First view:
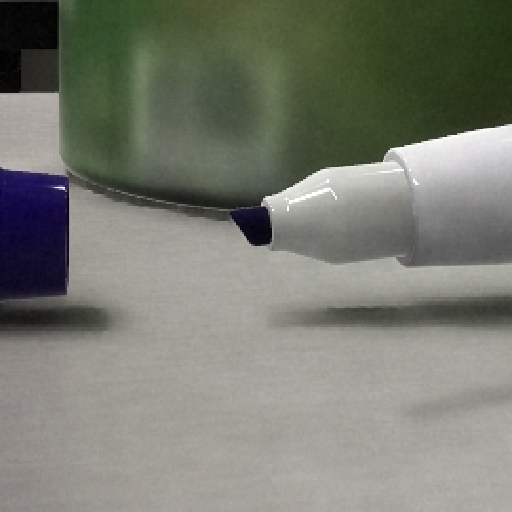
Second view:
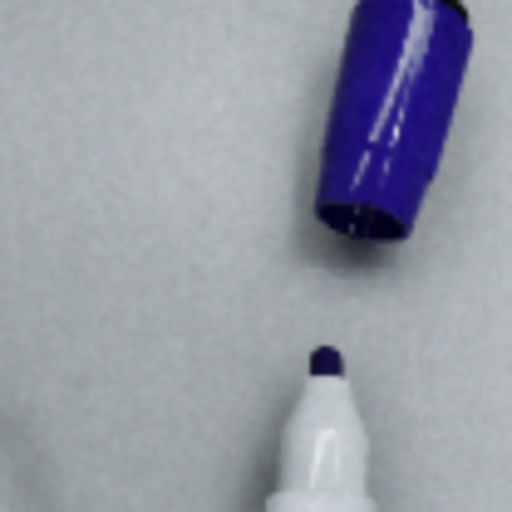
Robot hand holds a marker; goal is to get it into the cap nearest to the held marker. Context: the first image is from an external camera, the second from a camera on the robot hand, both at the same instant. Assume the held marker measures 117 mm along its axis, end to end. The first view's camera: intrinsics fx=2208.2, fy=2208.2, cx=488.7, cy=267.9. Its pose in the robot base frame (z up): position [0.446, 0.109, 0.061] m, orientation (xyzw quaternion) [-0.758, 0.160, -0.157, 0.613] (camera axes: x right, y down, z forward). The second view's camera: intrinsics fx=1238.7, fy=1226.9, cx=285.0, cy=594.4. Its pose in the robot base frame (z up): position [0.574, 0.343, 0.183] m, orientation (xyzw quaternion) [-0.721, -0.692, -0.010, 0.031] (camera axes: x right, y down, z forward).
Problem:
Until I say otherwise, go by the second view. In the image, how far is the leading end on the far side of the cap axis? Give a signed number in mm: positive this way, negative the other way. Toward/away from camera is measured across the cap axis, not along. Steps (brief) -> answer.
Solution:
The second view: leading end at [325, 348], cap at [361, 222]
The first view: leading end at [229, 222], cap at [67, 236]
Let g be the gap along the axis, d the offset away from the second view's camera, and s the offset to the right in the second view
s ≈ -0.5 mm
In the second view it looks 17.6 mm out along the axis: 0.94 g + 0.34 d = 17.6
In the first view it looks -1.9 mm across the axis (down is positive): 0.98 d - 0.22 s = -1.9
Solving: g = 19.5 mm, d = -2.1 mm
So: -2.1

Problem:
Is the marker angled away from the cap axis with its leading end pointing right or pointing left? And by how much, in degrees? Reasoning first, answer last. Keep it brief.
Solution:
Leading end at [325, 348]
10 mm back along its center line: [323, 417]
If it were straight, that would be at [308, 416]
The difference has a component of 14.5 px right
At about 7.18 px/mm, that's 14.5 / 7.18 = 2.0 mm
Its back end leans asin(2.0 / 10) = 12° that way, so its leading end points left
So: Left, 12°

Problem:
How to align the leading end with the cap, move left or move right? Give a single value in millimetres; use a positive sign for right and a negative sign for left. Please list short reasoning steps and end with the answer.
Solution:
Leading end at [325, 348], cap at [361, 222]
Gap along the axis ≈ 19.5 mm
Pushed straight in, it lands at [359, 216]
Its miss has a component of 3.5 px left
Scale that way ≈ 7.07 px/mm
Offset = 3.5 / 7.07 = 0.5 mm
So: +0.5

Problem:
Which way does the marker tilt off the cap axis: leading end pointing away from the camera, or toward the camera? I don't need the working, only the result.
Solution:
Away

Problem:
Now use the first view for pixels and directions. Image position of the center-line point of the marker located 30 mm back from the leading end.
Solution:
[460, 193]

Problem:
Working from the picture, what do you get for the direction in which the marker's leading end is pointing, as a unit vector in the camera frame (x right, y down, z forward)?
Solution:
[-0.93, 0.13, -0.33]

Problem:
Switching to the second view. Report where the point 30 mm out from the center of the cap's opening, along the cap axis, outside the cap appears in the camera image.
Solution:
[310, 423]

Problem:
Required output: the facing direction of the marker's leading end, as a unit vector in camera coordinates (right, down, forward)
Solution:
[0.04, -0.99, 0.13]

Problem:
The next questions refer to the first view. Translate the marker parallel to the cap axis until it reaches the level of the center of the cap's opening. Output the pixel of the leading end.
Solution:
[67, 220]
